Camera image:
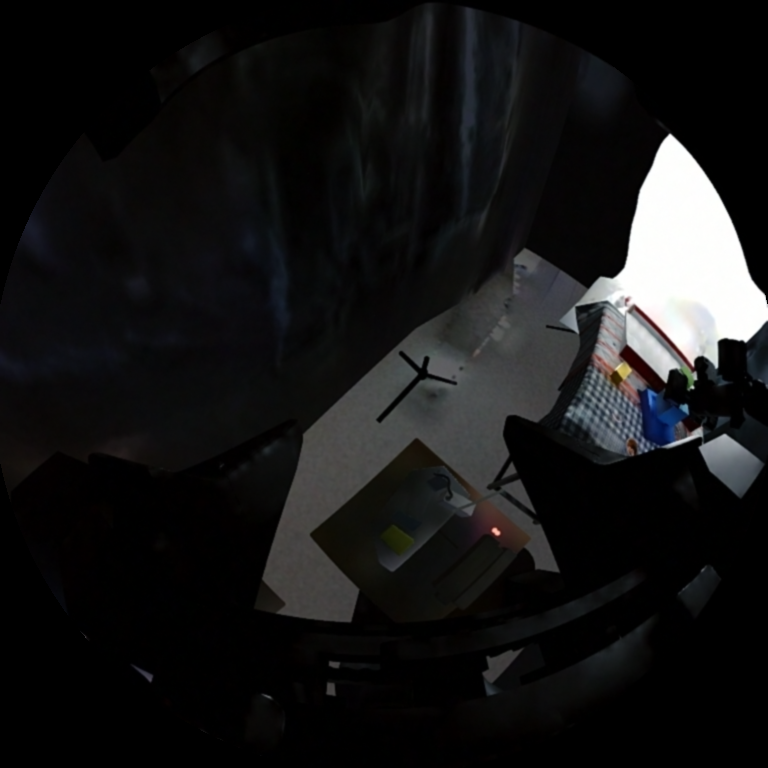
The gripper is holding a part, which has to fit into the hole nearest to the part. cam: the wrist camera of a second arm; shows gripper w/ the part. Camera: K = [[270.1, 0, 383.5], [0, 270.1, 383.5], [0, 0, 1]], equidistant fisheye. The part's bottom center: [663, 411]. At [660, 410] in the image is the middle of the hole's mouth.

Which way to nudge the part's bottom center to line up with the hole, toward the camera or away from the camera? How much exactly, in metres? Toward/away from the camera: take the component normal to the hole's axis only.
Hard to tell from this view: somewhere between 0.0150 m toward and 0.0080 m away. I'd look again from closer, or from another side.
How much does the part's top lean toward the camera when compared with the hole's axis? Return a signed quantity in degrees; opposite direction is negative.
2
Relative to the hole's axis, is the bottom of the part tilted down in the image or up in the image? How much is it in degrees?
Down, 3°
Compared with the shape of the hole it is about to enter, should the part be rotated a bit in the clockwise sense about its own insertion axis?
No
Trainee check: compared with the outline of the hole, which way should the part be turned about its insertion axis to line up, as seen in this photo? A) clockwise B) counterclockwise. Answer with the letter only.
B
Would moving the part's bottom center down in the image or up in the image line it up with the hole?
Up
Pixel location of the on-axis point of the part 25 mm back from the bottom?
[670, 406]
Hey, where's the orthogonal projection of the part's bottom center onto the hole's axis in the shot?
[662, 408]
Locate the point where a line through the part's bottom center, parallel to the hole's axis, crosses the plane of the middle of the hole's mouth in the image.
[661, 413]
